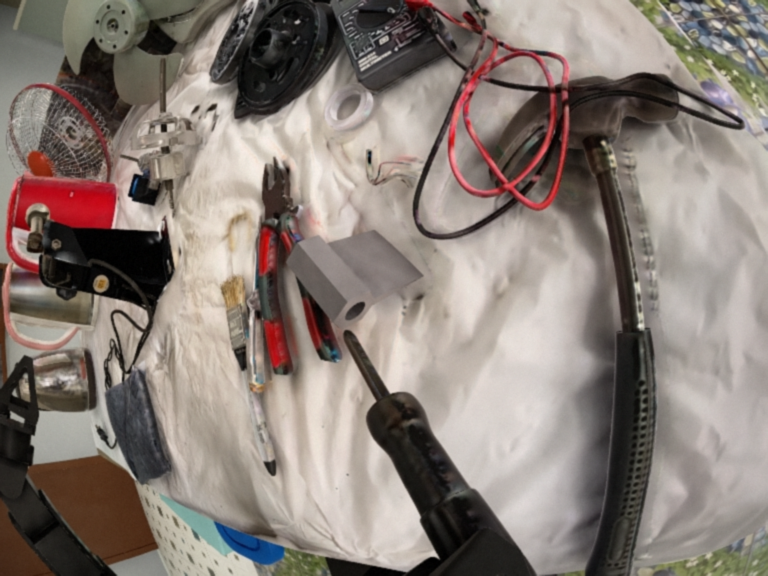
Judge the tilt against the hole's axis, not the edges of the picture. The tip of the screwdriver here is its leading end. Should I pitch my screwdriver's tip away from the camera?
No.

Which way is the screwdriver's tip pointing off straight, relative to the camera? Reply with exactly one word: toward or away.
away

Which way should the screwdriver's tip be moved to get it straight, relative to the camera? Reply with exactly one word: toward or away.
toward

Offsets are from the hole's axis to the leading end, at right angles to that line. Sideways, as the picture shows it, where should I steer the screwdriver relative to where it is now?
Further right

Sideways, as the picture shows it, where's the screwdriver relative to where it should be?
Too far left

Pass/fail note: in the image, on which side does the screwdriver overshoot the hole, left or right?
Left

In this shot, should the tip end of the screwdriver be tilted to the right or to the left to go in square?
It should be tilted to the left.
